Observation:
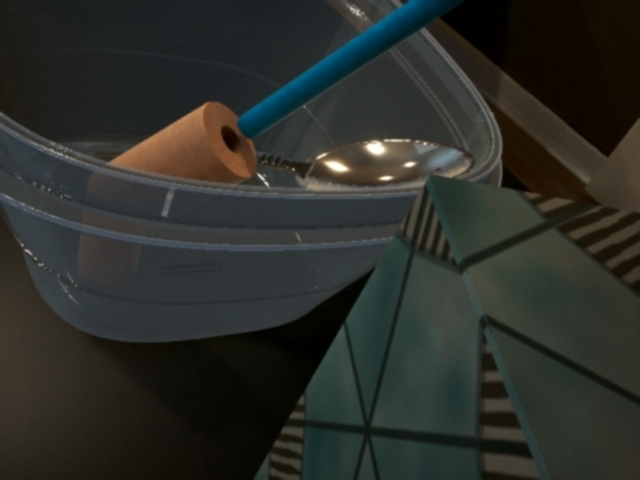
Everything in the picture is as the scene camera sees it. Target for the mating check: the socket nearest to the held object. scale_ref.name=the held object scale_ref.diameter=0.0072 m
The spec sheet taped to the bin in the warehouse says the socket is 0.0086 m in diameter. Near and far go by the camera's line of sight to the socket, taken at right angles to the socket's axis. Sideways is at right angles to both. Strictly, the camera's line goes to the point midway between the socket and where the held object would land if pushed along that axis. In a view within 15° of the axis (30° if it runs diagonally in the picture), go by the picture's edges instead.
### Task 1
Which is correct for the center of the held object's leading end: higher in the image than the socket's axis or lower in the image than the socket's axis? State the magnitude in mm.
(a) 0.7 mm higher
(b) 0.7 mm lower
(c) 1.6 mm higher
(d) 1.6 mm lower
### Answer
a

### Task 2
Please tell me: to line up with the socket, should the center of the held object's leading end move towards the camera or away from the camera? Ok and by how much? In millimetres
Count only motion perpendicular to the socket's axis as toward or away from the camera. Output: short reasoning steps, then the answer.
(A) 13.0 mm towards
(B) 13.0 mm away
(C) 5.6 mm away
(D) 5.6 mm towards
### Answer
Leading end at (244, 129), socket at (231, 139)
Gap along the axis ≈ 2.2 mm
Pushed straight in, it lands at (238, 132)
Its miss has a component of 9.2 px away from the camera
Scale that way ≈ 1.63 px/mm
Offset = 9.2 / 1.63 = 5.6 mm
Final answer: D

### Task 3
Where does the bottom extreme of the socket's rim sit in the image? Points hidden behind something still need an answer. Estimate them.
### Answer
(238, 153)

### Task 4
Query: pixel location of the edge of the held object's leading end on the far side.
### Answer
(249, 126)

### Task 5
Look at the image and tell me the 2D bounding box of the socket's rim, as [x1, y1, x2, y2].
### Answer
[221, 125, 241, 153]

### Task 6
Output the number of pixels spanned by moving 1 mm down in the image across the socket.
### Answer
3.7

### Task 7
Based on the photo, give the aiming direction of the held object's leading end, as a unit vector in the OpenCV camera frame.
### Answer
[-0.79, 0.41, 0.46]

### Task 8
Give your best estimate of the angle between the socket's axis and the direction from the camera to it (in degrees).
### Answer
62

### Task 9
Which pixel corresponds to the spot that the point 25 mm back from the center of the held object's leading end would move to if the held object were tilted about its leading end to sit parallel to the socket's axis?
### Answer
(316, 88)
